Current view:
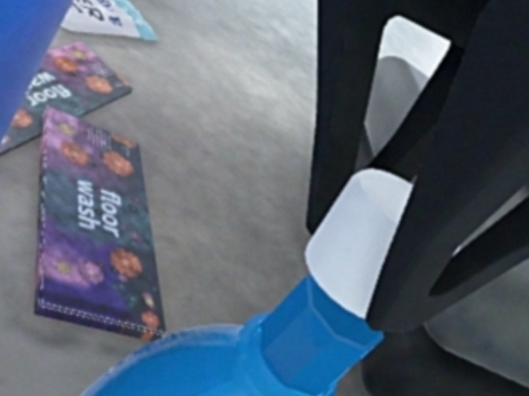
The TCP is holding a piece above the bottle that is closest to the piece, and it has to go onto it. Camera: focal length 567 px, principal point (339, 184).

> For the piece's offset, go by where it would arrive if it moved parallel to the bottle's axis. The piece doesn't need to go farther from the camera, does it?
No, it doesn't.
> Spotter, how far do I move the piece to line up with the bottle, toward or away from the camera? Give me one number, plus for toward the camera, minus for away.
+3.1 mm
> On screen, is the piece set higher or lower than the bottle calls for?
higher
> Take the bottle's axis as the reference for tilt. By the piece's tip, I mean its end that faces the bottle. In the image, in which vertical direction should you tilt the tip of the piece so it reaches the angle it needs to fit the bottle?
Up
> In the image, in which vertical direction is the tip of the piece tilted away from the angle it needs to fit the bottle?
Down
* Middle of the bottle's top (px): (345, 307)
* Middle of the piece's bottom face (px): (358, 277)
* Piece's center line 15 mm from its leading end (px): (390, 233)
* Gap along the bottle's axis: 6.9 mm
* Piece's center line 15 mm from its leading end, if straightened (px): (396, 239)
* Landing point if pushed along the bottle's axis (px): (341, 294)
